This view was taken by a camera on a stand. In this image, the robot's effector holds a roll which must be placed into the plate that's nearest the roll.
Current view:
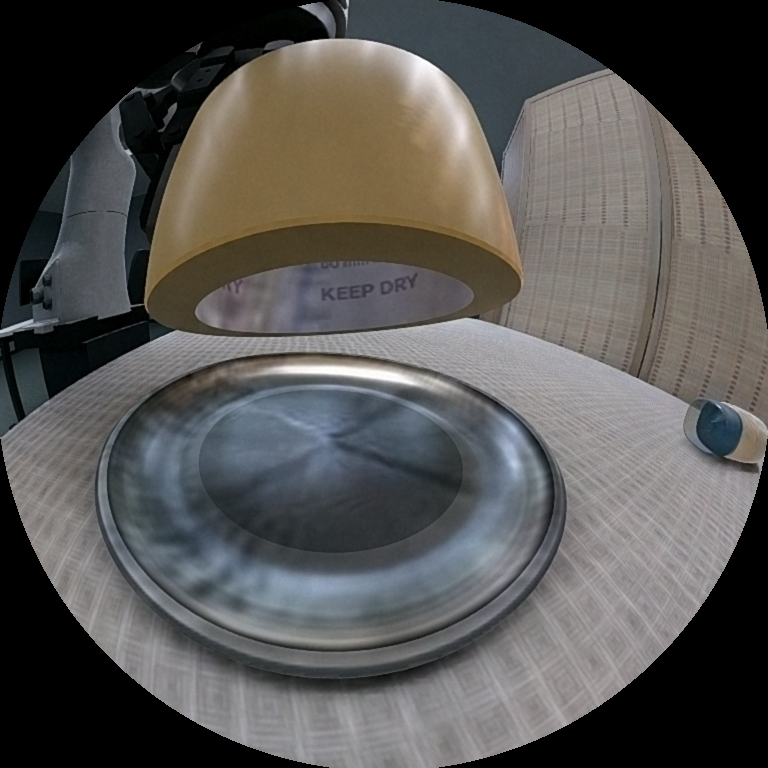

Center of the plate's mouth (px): x=332, y=408
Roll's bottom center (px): x=335, y=313
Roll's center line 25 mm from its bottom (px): x=332, y=233
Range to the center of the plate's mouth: 8.2 cm
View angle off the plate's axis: 64°
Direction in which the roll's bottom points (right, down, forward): [0.07, 1.00, 0.07]
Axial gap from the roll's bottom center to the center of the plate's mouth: 28.5 mm
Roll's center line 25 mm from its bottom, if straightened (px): x=344, y=224
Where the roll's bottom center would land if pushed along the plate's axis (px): x=329, y=406
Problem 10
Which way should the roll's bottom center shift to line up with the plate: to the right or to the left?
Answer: Right
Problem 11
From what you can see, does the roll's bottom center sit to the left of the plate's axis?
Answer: Yes
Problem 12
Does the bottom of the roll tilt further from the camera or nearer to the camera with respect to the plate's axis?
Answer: Nearer
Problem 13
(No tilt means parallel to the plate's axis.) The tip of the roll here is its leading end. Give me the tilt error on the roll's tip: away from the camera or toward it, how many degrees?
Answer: Toward the camera, 18°
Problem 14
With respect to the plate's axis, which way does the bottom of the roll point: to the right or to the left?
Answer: Right
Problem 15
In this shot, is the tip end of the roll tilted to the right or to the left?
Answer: It's tilted to the right.
